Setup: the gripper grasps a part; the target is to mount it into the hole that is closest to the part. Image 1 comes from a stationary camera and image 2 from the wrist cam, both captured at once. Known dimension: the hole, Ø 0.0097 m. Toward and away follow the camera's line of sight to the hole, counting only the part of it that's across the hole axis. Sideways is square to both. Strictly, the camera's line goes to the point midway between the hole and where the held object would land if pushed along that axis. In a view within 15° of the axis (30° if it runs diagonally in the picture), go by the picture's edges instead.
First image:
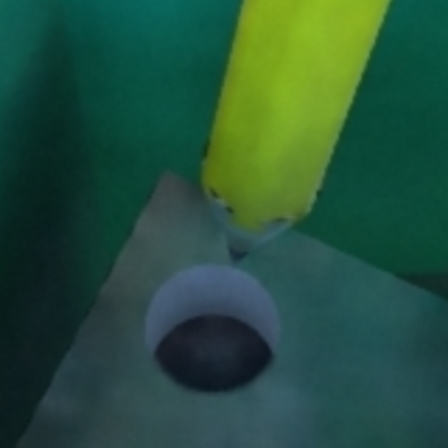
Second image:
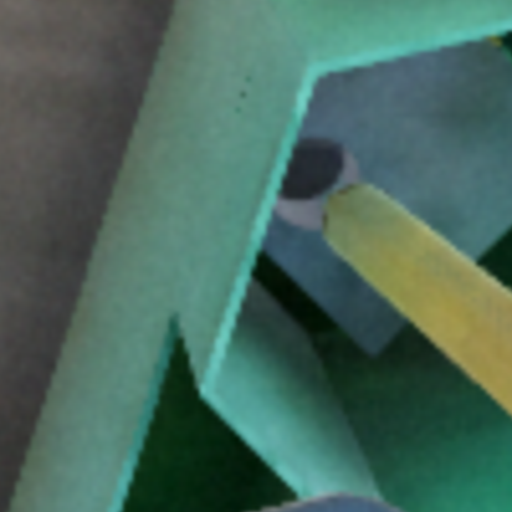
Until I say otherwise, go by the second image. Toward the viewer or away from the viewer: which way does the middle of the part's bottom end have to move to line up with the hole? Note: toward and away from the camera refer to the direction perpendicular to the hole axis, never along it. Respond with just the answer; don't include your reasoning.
Away
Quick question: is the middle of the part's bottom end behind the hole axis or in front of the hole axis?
In front
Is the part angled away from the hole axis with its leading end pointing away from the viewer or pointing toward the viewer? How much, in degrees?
3° away
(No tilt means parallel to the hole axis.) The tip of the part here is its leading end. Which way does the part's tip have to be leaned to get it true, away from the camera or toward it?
Toward
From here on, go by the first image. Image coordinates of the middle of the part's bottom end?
[235, 258]
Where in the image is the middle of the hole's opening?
[212, 328]
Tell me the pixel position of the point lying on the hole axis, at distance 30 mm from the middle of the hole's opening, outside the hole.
[209, 173]
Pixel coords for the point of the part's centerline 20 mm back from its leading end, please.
[269, 149]
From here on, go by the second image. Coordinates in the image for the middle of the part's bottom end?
[328, 195]
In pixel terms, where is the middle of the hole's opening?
[314, 182]
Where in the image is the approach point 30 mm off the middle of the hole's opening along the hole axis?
[356, 258]
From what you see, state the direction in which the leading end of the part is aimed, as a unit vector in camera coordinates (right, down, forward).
[-0.21, -0.10, 0.97]
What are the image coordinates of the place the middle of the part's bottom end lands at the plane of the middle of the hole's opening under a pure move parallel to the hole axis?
[312, 165]
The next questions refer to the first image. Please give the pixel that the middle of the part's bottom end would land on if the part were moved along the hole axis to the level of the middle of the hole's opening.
[235, 317]
